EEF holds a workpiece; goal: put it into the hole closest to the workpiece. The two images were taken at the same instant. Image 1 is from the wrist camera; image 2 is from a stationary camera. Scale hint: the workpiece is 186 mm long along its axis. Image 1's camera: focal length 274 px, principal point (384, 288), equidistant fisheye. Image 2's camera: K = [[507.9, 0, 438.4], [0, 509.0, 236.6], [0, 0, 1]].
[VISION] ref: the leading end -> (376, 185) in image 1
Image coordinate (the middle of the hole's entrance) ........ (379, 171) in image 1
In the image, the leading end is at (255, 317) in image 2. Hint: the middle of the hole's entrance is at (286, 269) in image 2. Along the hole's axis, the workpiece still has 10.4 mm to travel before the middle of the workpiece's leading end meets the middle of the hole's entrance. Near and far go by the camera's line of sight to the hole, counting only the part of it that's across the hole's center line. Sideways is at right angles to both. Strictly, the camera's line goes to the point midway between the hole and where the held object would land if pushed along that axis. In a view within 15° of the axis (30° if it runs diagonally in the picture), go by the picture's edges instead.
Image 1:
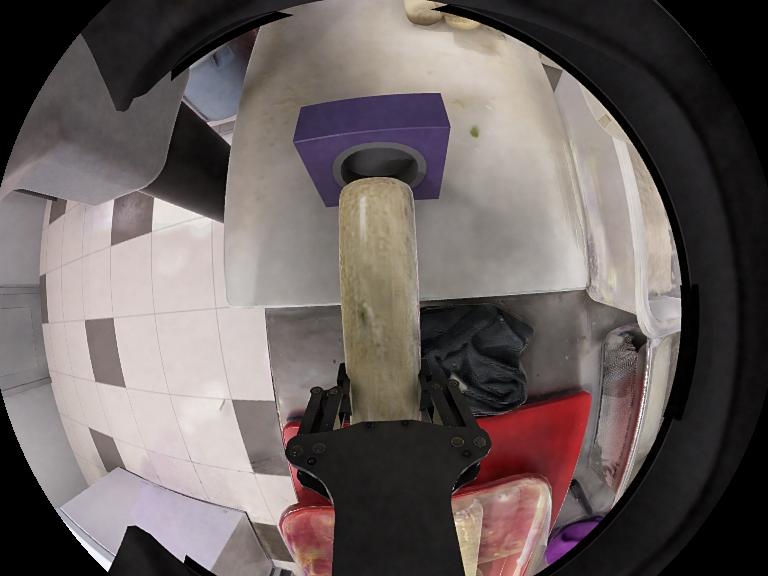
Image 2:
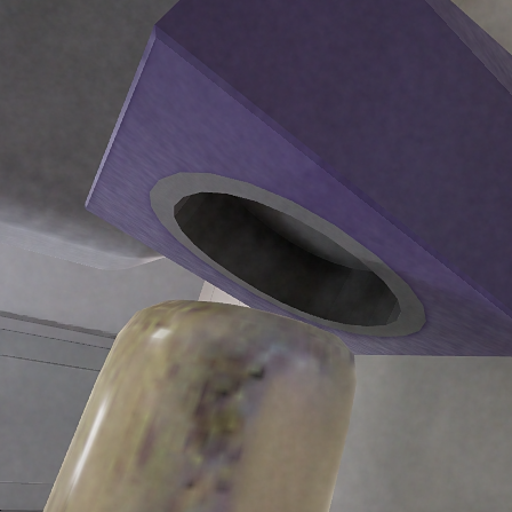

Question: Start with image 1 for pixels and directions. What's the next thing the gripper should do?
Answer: Swing the workpiece's back end 15° nearer to the camera, pivoting on its leading end. Move the workpiece 2.5 mm to the right. Then guide it straight in.
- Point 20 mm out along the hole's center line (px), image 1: (380, 197)
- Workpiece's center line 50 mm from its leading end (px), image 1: (379, 264)
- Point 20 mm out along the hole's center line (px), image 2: (230, 361)
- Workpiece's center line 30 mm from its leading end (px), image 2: (204, 486)
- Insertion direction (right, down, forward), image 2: [0.36, -0.80, 0.47]
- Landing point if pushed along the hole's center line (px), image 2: (283, 271)
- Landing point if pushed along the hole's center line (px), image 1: (375, 172)
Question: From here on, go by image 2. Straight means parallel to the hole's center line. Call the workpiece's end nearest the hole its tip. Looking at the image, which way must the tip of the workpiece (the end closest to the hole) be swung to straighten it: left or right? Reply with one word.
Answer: right
